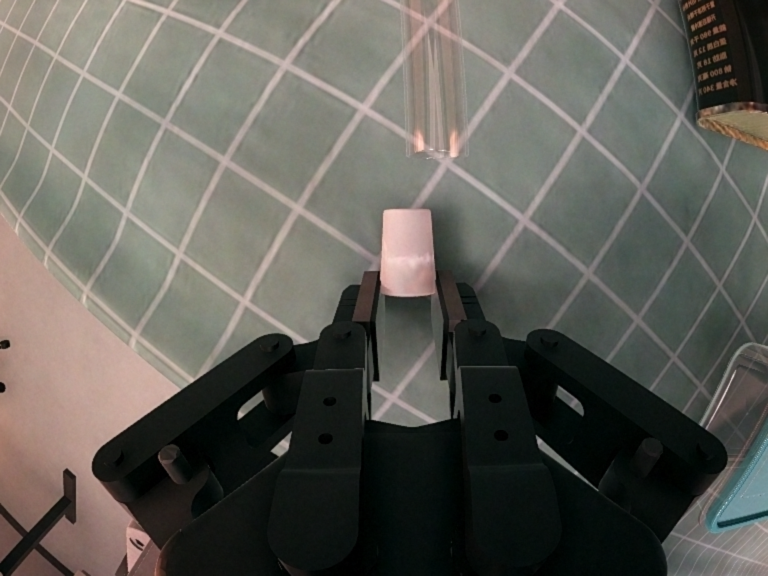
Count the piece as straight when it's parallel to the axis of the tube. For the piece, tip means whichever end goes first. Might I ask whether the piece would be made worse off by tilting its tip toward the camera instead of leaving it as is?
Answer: No
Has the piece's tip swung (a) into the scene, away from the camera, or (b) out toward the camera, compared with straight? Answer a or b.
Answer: a
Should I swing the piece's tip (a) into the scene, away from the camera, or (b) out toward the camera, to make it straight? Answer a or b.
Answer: b
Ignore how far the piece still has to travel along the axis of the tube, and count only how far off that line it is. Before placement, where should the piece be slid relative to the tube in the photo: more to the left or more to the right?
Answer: It should be slid more to the right.
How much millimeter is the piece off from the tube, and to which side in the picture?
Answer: 10.4 mm to the left
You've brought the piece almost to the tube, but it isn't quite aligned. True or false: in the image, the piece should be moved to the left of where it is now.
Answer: False
